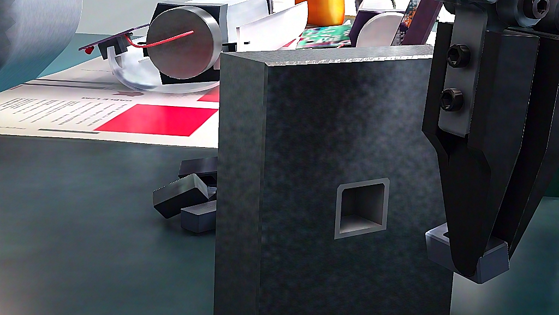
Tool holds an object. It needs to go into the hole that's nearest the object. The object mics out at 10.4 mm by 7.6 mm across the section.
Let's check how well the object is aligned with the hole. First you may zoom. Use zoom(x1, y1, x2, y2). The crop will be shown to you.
zoom(280, 45, 550, 315)
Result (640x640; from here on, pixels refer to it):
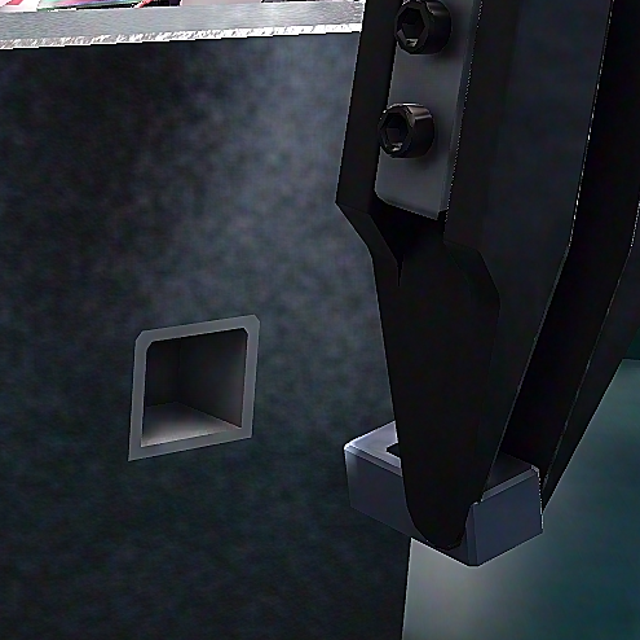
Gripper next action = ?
Swing the object's rear end 2.5° toward the top of the picture and 2.4° further from the camera, pivoting on its leading end. Twist it 14.2° clockwise, as seen from its rear end. Move the object 11 mm nearer to the camera. Then slide it straight in.
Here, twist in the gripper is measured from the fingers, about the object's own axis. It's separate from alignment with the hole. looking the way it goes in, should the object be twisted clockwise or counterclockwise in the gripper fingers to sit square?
clockwise
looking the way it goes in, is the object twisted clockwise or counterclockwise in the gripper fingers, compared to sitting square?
counterclockwise
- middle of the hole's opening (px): (195, 386)
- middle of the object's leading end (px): (379, 457)
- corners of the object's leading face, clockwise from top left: (340, 443), (412, 409), (417, 470), (346, 504)
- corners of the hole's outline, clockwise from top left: (147, 342), (248, 326), (241, 428), (140, 447)
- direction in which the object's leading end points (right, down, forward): [-0.52, -0.24, 0.82]
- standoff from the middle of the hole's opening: 20 mm
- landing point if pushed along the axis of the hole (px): (259, 409)
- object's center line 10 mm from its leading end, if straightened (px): (447, 483)
